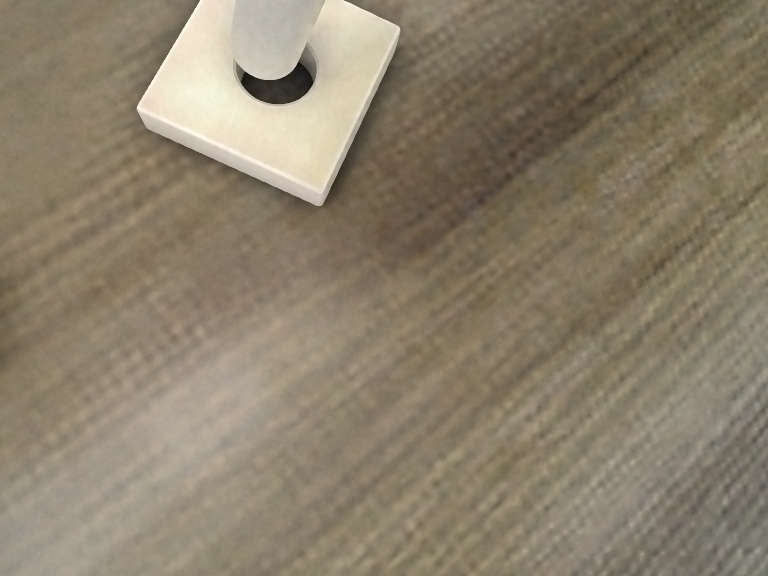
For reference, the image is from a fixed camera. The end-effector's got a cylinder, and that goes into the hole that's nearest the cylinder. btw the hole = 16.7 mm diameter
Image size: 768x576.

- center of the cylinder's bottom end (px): (265, 45)
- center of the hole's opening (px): (276, 67)
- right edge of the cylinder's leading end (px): (300, 47)
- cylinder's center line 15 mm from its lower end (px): (275, 13)
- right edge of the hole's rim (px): (316, 66)
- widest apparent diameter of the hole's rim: 80 px
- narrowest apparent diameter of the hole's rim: 70 px
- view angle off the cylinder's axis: 24 degrees
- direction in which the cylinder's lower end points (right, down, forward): [-0.31, 0.01, 0.95]
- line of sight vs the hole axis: 32 degrees
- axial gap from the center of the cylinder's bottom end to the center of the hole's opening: 4.9 mm
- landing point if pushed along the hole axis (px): (266, 58)
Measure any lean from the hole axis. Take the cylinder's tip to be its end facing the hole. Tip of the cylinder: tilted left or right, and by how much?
Left by 9°
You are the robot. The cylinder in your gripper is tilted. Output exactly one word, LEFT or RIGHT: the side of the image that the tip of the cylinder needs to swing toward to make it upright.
RIGHT
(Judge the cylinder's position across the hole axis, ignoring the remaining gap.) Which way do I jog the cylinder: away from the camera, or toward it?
toward
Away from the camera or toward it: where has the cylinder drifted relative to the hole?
Away from it
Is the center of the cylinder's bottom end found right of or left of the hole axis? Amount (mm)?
left, 2.0 mm
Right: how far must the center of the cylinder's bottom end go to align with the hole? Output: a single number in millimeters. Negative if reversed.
2.0
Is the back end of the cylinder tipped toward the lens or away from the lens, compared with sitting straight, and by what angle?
Toward the lens, 11°
